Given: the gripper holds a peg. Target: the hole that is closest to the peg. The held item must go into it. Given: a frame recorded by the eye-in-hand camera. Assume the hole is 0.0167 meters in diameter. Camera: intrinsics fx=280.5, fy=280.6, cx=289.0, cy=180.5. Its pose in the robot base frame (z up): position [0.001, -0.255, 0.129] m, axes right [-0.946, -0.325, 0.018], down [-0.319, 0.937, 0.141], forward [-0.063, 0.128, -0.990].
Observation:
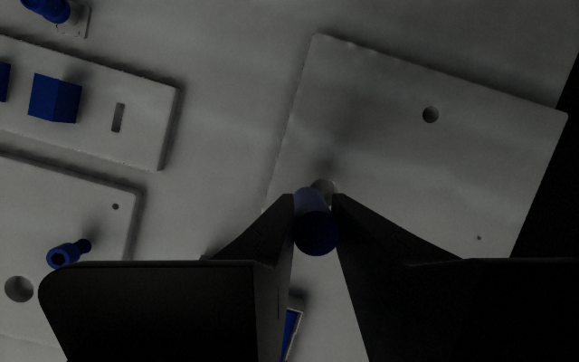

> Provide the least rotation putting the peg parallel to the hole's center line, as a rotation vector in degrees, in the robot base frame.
[1, -1, 0]

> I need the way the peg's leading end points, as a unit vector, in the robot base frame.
[-0.01, -0.01, -1.00]

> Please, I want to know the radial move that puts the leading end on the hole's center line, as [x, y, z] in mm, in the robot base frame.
[-9.7, -5.0, 0.0]

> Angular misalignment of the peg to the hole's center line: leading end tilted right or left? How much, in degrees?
Right, 1 deg

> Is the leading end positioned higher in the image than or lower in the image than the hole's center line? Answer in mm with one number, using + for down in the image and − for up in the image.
1.5

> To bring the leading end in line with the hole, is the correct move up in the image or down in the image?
Up

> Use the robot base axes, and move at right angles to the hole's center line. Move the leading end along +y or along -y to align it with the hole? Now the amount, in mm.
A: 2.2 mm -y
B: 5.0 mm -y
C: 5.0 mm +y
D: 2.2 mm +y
B
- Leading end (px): [307, 202]
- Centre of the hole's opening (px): [323, 192]
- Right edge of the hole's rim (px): [338, 192]
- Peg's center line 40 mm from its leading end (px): [314, 226]
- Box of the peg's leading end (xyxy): [291, 186, 322, 217]
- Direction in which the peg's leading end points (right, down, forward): [0.00, -0.15, 0.99]

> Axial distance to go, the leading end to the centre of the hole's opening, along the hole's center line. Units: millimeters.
Hard to tell when looking along the axis: probably 10 to 28 mm. A look from the side would help.
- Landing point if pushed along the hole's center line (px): [304, 195]
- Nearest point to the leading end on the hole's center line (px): [328, 198]
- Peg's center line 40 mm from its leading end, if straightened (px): [315, 225]
